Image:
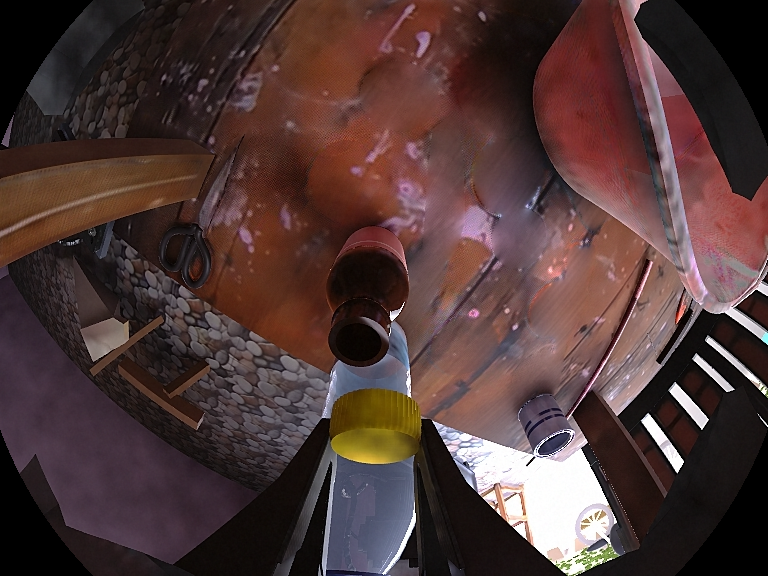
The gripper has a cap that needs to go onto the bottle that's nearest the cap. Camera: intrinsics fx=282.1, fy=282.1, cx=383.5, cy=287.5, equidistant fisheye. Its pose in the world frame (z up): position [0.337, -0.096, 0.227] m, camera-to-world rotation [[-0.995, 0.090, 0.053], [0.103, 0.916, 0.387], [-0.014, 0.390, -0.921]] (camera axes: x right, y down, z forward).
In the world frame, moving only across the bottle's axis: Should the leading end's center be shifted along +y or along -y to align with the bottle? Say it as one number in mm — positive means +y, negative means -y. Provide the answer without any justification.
-13

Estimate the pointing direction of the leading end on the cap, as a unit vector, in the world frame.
[-0.01, -0.17, -0.98]

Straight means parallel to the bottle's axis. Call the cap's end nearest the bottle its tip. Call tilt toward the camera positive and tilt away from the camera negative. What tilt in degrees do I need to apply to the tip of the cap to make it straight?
-9.9°

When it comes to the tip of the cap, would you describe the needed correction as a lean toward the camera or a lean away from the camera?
Away

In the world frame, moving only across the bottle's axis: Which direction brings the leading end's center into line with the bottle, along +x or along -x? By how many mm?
7 mm +x

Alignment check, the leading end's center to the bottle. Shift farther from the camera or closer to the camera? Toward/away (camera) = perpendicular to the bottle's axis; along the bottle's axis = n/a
closer

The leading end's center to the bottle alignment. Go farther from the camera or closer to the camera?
closer

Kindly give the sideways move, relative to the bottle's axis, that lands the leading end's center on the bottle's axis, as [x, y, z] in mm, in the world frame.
[6.8, -12.7, 0.0]

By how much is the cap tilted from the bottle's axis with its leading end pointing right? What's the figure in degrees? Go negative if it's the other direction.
-1.3

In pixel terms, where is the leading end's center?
(376,413)

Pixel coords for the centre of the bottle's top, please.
(358,343)

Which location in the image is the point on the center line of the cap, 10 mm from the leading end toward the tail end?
(375,438)

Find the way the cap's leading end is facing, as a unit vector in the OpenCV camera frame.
[0.01, -0.54, 0.84]

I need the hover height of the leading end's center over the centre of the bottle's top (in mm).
27

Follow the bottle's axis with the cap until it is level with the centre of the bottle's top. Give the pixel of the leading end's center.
(378,366)

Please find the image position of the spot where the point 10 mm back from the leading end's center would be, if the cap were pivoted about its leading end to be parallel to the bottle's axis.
(375,435)
